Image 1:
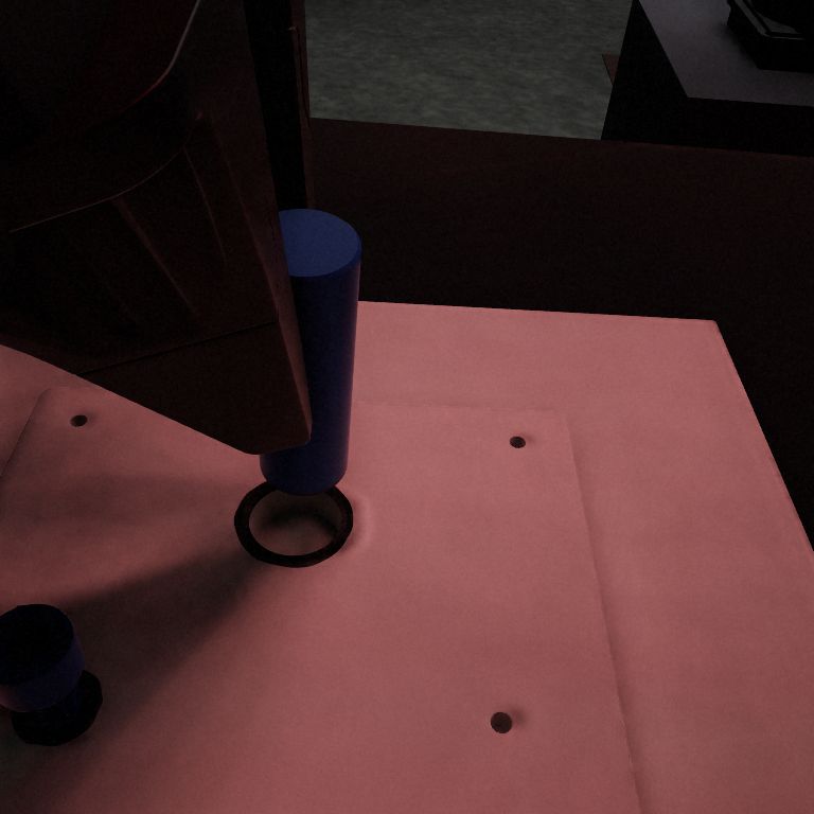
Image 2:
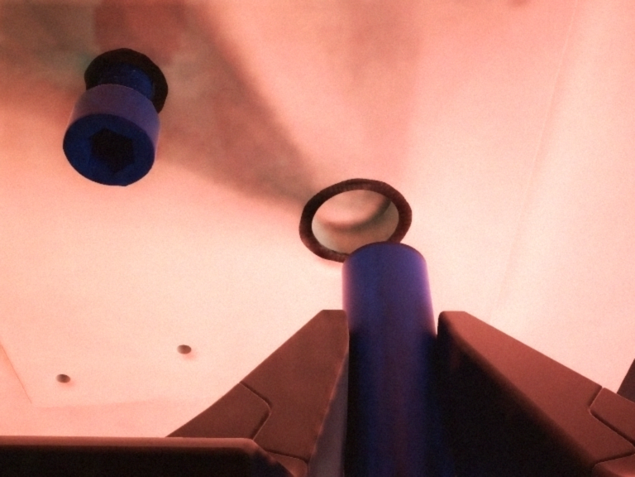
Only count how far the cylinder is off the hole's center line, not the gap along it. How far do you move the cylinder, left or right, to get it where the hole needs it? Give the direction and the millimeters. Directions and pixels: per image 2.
3.6 mm left
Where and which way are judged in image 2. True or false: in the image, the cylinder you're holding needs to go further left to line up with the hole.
True
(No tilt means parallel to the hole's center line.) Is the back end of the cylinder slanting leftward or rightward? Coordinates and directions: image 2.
It slants leftward.
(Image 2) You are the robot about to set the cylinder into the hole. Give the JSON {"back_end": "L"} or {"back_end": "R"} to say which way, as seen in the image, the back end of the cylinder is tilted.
{"back_end": "L"}
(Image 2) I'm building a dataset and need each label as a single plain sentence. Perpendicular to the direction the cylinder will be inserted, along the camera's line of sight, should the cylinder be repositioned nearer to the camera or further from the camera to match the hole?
It should be repositioned nearer to the camera.
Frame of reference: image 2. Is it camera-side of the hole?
No.
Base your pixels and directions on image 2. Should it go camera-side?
Yes.
